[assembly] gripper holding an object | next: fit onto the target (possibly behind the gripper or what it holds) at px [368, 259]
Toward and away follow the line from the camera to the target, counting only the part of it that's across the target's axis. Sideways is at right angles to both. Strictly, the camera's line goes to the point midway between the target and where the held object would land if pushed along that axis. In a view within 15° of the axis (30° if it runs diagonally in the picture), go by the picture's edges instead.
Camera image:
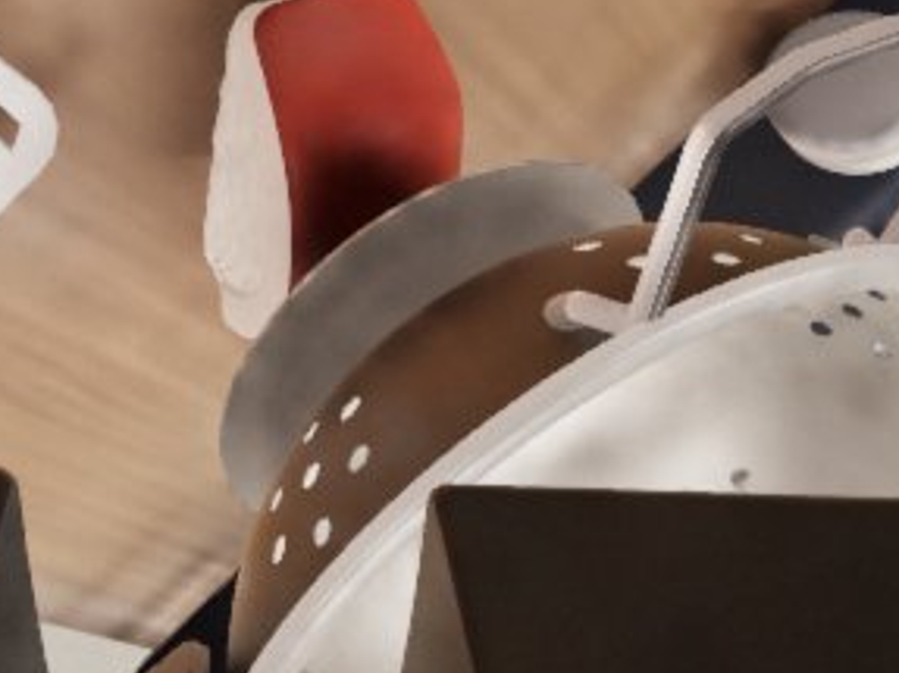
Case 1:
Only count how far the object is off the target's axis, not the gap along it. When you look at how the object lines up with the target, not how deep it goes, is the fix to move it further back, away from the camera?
Yes
